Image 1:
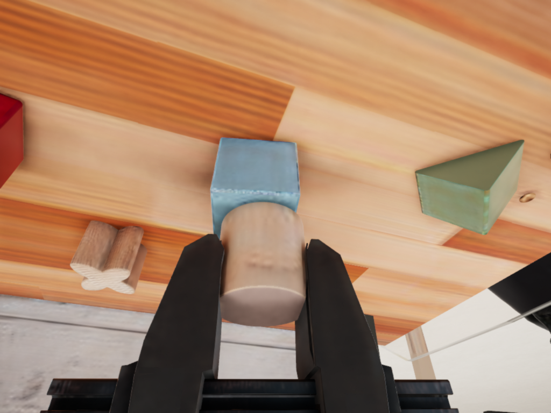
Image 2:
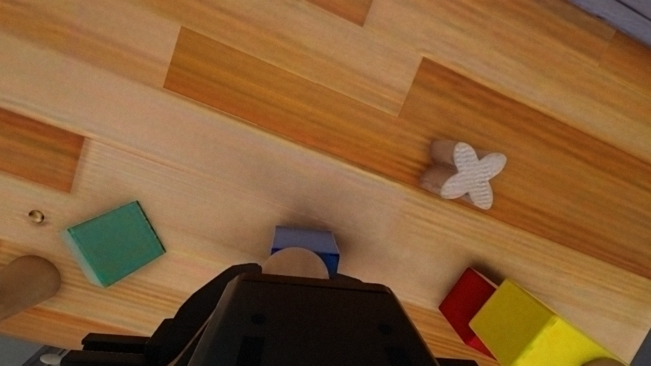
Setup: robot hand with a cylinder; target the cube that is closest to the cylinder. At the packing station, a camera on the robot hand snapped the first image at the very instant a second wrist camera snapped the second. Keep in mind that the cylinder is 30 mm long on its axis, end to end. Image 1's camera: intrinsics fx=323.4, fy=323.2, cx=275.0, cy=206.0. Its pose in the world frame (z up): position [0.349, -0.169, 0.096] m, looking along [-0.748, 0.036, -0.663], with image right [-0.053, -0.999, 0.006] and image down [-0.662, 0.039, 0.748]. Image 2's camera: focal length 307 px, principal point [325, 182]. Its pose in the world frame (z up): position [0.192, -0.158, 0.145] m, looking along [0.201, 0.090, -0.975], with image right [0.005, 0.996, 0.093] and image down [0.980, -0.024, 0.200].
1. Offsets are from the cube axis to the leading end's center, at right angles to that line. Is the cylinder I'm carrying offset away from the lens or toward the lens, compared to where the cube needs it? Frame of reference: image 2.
It's offset toward the lens.
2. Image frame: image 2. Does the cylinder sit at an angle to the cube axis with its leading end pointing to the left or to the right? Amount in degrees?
right, 1°
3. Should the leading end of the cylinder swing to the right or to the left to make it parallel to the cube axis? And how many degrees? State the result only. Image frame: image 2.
left, 1°
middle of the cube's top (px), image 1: [253, 221]
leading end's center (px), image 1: [262, 227]
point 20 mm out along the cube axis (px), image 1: [250, 271]
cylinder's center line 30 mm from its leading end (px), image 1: [261, 308]
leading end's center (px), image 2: [294, 279]
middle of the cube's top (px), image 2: [301, 284]
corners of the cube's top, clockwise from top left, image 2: [270, 247], [340, 254], [330, 318], [263, 313]
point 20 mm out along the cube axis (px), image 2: [302, 313]
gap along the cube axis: 0.5 mm
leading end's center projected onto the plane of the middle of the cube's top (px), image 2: [294, 278]
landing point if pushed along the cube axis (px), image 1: [262, 226]
